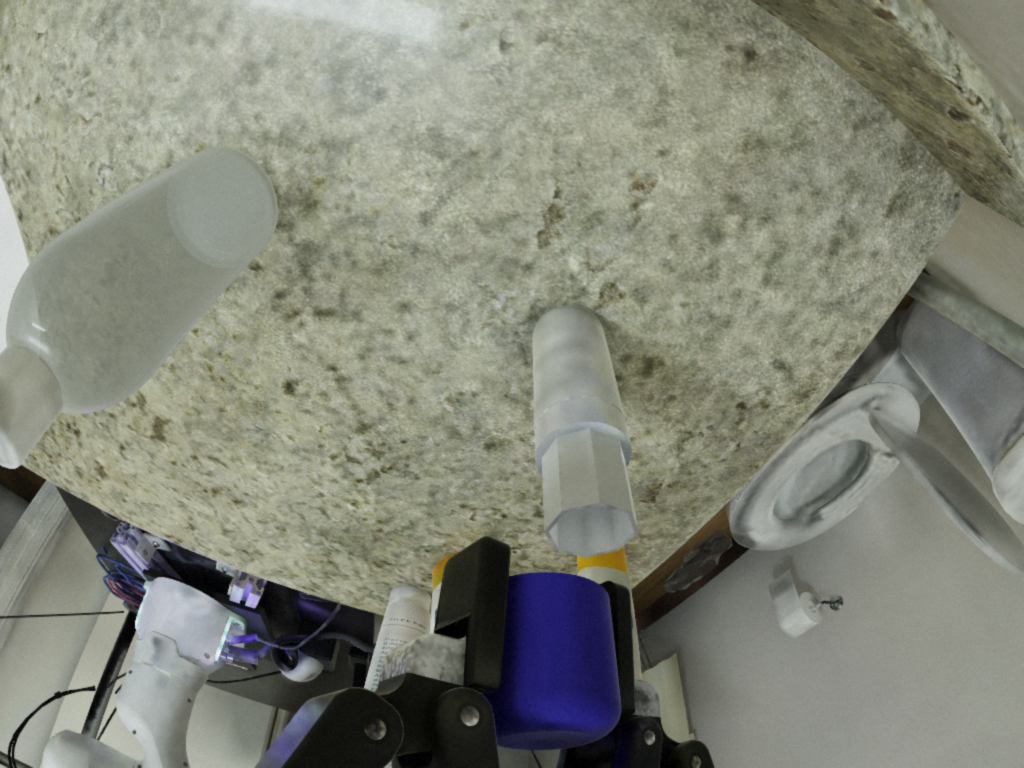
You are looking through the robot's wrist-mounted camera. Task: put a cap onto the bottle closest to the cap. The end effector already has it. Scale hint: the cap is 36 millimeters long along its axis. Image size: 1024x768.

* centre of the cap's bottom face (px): (539, 607)
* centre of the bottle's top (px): (592, 532)
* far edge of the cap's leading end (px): (544, 635)
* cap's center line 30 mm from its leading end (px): (543, 716)
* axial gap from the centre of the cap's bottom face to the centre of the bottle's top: 32.1 mm
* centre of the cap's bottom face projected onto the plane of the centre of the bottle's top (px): (539, 511)
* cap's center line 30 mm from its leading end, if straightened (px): (540, 717)

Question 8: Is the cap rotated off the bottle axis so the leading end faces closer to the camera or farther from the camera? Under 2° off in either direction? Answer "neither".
neither

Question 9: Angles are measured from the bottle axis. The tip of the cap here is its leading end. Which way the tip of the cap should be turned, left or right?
It should be turned to the right.

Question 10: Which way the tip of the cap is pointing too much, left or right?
It points too much to the left.

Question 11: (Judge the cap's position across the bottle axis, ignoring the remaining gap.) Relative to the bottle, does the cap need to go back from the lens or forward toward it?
Back from the lens, 12.6 mm.

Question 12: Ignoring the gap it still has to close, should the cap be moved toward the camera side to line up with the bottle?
No
